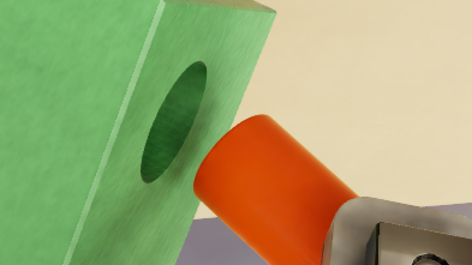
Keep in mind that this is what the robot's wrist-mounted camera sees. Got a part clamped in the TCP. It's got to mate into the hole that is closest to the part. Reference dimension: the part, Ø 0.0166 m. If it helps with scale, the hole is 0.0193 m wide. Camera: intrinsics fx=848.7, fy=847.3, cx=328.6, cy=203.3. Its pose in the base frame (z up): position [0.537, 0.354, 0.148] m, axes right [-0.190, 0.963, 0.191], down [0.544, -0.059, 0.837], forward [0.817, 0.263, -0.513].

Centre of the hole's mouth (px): [175, 122]
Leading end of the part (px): [232, 155]
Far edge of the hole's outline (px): [190, 129]
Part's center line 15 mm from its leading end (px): [302, 219]
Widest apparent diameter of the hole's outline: 134 px
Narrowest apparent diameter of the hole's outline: 37 px
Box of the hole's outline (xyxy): [140, 61, 206, 183]
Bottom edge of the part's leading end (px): [197, 196]
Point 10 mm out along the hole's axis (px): [237, 151]
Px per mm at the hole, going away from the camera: 1.9
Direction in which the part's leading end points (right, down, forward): [-0.72, -0.65, 0.26]
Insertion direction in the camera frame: [-0.90, -0.42, 0.07]
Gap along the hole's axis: 8.0 mm
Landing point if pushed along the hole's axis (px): [185, 133]
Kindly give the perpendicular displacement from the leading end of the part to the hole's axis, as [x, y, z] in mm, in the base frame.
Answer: [-6.7, -2.1, 3.1]
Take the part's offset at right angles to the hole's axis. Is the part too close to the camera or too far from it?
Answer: Too far
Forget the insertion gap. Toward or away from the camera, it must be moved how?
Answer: Toward the camera
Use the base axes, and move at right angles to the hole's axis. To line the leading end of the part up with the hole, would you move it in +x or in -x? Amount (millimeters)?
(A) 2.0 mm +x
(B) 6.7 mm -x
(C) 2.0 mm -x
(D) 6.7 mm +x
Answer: B
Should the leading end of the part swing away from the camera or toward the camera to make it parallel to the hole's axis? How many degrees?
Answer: Toward, 12°
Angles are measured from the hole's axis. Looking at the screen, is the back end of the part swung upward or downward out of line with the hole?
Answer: downward
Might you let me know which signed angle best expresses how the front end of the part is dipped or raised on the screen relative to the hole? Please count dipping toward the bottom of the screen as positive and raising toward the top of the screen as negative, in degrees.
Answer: -16°
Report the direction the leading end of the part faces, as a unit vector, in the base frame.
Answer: [-0.01, -0.59, -0.81]
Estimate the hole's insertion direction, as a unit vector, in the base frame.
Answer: [0.00, -0.83, -0.56]
